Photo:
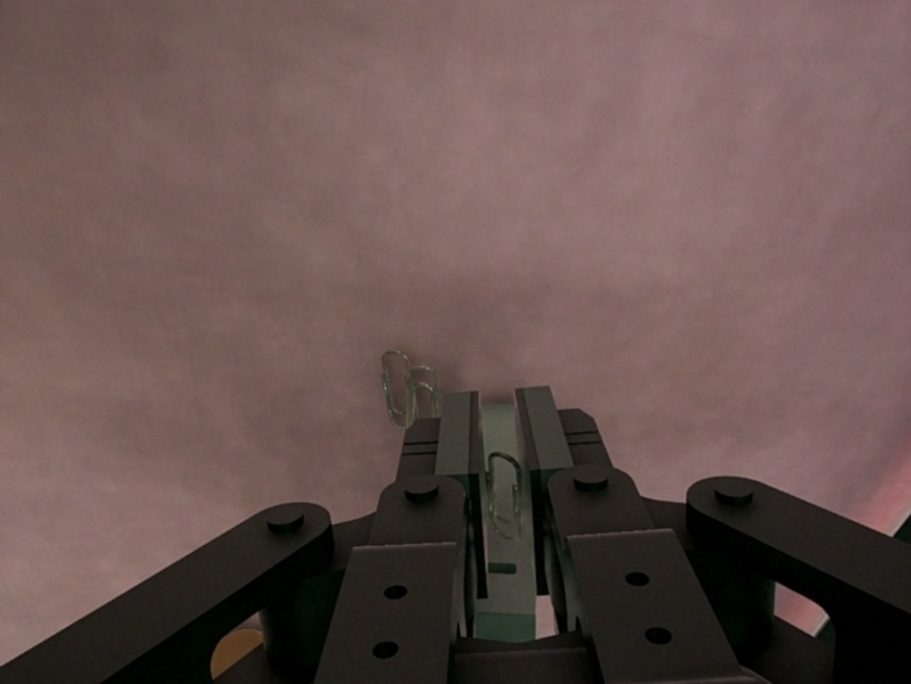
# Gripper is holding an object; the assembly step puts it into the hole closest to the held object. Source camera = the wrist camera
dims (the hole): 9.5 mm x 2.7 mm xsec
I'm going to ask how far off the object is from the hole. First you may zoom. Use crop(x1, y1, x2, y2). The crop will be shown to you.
crop(430, 440, 600, 610)
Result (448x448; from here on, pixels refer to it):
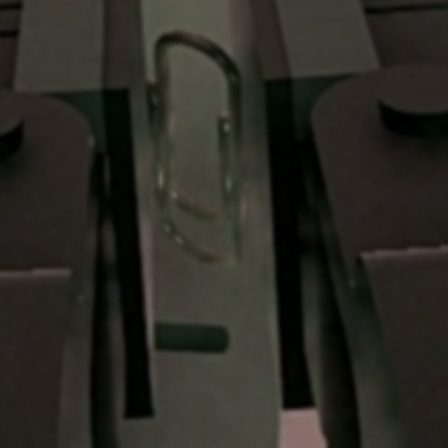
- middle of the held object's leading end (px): (202, 258)
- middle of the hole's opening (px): (171, 337)
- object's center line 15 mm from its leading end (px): (196, 147)
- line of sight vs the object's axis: 32 degrees
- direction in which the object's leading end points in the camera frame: [0.07, 0.71, 0.70]
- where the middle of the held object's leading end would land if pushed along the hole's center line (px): (203, 333)
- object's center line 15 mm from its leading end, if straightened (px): (199, 137)

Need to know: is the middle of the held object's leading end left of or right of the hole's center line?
right

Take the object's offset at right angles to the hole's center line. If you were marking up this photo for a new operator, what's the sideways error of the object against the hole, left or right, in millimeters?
Right, 2.6 mm

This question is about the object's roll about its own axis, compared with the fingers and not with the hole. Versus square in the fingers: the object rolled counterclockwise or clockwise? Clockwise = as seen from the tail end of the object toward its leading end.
clockwise

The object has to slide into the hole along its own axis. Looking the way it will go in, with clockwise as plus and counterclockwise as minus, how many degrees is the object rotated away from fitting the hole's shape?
+25°

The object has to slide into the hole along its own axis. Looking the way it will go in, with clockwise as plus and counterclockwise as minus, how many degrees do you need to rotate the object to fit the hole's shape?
-25°

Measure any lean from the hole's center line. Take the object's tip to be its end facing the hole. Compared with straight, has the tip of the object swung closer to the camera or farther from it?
farther

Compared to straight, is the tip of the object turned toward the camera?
No
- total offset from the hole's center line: 2.7 mm
